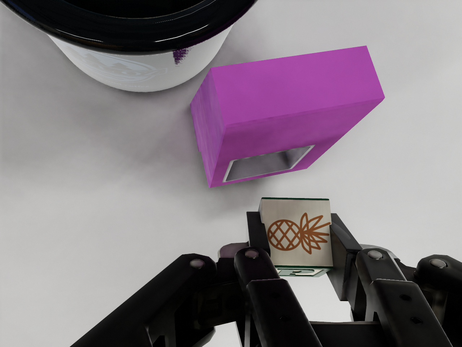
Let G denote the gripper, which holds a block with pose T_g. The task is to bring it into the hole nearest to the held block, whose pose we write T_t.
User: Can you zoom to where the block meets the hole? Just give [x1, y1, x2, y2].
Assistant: [180, 80, 410, 310]
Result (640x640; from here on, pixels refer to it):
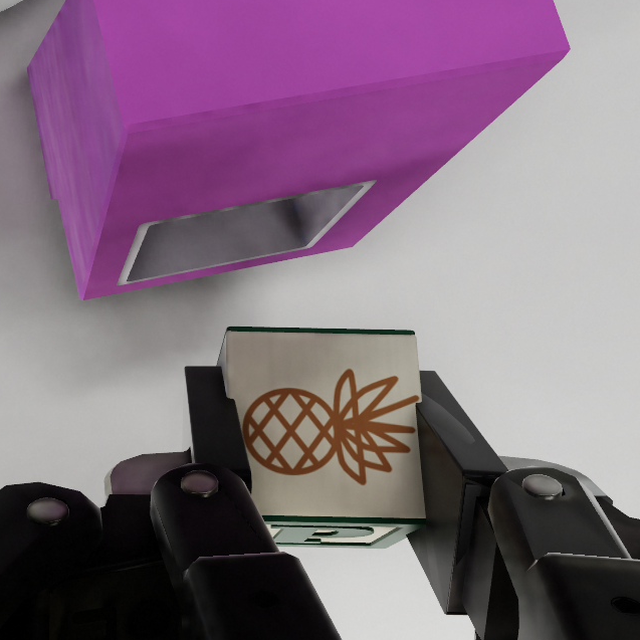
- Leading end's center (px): (306, 355)
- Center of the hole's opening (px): (236, 237)
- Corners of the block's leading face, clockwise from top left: (226, 325), (416, 329), (375, 380), (212, 377)
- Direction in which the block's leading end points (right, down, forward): [0.02, -0.93, 0.38]
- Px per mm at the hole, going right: 6.1
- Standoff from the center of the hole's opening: 20.3 mm
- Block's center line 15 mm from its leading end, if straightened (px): (330, 443)
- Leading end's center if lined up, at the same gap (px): (267, 357)
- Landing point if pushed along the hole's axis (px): (275, 241)
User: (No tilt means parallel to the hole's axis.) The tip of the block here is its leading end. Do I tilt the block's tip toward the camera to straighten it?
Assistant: Yes.
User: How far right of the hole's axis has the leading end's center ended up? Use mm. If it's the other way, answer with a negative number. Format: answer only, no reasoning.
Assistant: 6.2
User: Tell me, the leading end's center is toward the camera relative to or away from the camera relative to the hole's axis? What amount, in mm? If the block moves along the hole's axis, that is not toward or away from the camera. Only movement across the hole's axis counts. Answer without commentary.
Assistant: 10.3 mm away
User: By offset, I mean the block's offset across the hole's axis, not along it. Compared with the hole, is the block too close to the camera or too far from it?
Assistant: Too far
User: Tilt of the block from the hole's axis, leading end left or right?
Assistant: Right
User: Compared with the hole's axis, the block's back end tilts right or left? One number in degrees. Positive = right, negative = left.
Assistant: -12.3
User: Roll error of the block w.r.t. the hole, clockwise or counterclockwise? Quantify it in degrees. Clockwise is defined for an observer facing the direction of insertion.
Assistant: 5.4° counterclockwise
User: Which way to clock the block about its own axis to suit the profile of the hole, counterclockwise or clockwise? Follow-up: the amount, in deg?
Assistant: 5.4° clockwise
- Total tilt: 16.2°
